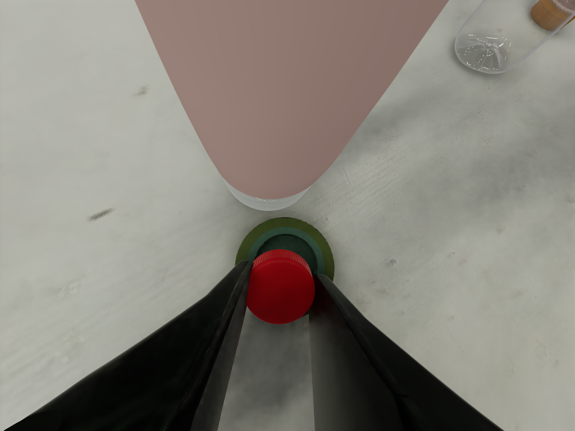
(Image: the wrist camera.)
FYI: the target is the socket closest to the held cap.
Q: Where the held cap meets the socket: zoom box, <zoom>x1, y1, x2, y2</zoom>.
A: <zoom>220, 210, 370, 360</zoom>
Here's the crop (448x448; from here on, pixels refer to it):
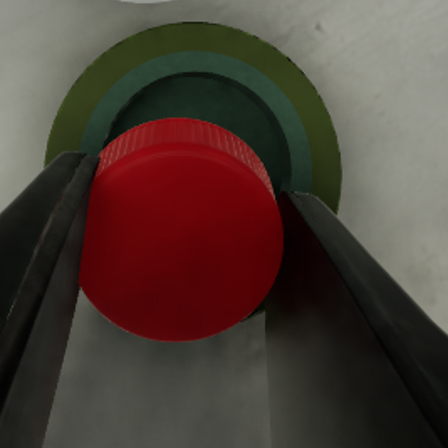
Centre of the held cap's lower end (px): (177, 211)
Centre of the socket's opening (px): (197, 166)
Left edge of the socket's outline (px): (99, 166)
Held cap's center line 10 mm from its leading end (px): (177, 243)
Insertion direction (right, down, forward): [-0.11, 0.25, 0.96]
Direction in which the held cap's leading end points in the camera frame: [-0.04, -0.15, 0.99]

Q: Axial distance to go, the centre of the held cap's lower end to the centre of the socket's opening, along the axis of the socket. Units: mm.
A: Hard to tell from nearly end-on: about 5 to 17 mm. A side view would help.
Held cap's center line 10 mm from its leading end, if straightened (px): (182, 215)
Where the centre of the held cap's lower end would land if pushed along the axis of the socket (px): (173, 208)

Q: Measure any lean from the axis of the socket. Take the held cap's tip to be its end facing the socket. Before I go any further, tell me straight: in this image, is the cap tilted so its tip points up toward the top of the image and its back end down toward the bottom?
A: Yes

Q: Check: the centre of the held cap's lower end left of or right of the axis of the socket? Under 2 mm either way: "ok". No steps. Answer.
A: Left

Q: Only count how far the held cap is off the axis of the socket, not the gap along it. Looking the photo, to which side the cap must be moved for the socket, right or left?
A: Right

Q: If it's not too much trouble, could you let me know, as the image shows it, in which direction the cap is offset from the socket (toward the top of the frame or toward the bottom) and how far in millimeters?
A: Toward the bottom of the frame, 7.1 mm

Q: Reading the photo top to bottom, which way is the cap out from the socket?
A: Toward the bottom

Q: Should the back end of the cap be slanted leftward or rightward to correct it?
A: It should be slanted rightward.

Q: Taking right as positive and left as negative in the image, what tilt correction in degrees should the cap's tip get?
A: -3°
